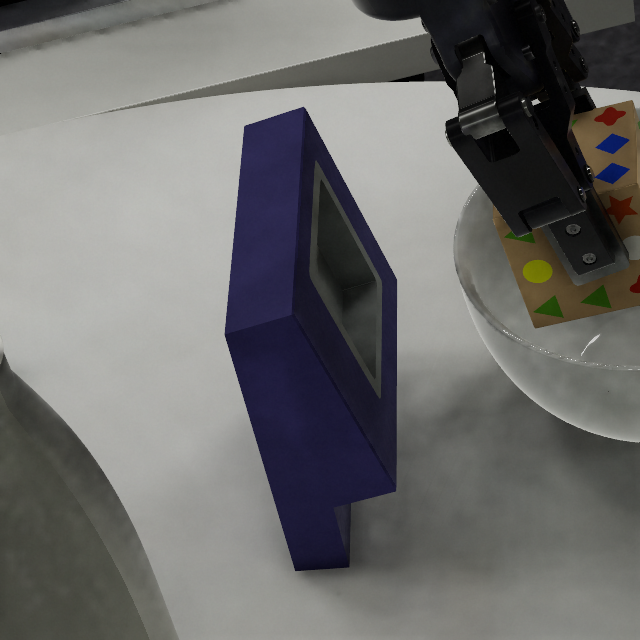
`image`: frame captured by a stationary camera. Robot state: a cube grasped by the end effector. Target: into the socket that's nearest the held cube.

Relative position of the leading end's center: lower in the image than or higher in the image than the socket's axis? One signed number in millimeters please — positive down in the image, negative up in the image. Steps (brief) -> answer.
Leading end at (511,231), socket at (347,279)
Gap along the axis ≈ 66.2 mm
Pushed straight in, it lands at (347,280)
Its miss has a component of 1.0 px down in the image
Scale that way ≈ 2.61 px/mm
Offset = 1.0 / 2.61 = 0.4 mm
Answer: +0.4

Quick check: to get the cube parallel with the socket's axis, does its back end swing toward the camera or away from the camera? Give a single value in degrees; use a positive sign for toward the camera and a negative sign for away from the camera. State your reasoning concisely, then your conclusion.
If it were straight, the cube would be seen about 79° from end-on
It's seen about 81° from end-on
Its back end leans 81 - 79 = 2° away from the camera, so its leading end points toward the camera
Answer: +2

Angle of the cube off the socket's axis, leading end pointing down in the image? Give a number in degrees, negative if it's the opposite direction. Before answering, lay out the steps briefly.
Leading end at (511,231)
30 mm back along its center line: (590,212)
If it were straight, that would be at (588,208)
The difference has a component of 4.2 px down in the image
At about 2.71 px/mm, that's 4.2 / 2.71 = 1.5 mm
Its back end leans asin(1.5 / 30) = 3° that way, so its leading end points up in the image
Answer: -3

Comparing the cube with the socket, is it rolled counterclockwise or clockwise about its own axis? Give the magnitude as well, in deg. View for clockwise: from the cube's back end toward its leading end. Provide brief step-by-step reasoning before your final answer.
Across its leading end, its midline runs from (490,175) to (531,285)
Matched to the socket, that would run from (491,178) to (531,282)
So it's rolled about 4° clockwise
Answer: clockwise, 4°

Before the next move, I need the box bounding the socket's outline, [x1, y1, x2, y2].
[315, 176, 376, 382]

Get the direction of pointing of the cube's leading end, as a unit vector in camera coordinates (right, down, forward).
[-0.94, 0.22, 0.26]

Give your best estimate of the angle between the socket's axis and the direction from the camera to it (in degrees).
74°

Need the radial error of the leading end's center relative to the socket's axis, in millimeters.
0.6 mm
